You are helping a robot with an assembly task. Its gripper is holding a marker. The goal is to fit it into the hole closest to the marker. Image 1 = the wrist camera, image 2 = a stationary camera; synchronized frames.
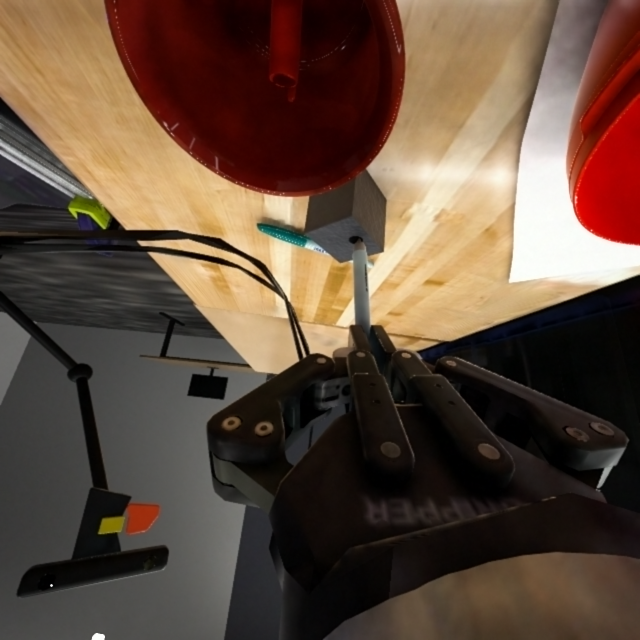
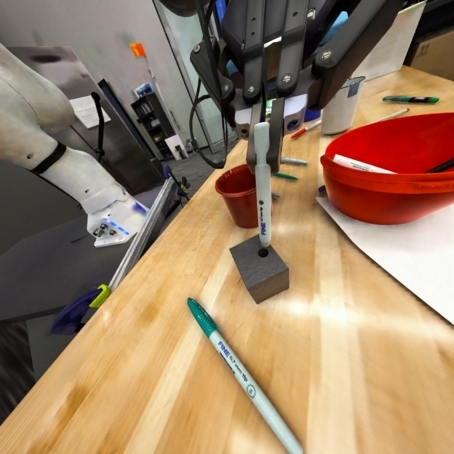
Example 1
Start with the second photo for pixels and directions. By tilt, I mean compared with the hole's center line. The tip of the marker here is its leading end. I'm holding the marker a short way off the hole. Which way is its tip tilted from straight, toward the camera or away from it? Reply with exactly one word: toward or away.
toward

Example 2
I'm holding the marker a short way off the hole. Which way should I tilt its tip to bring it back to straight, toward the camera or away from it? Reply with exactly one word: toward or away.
away

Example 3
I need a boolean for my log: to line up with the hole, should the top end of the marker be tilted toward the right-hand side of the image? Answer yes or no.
no

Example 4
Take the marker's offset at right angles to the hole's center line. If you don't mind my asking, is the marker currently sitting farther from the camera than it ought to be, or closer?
farther

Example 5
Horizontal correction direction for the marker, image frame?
left

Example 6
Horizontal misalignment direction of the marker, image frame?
right
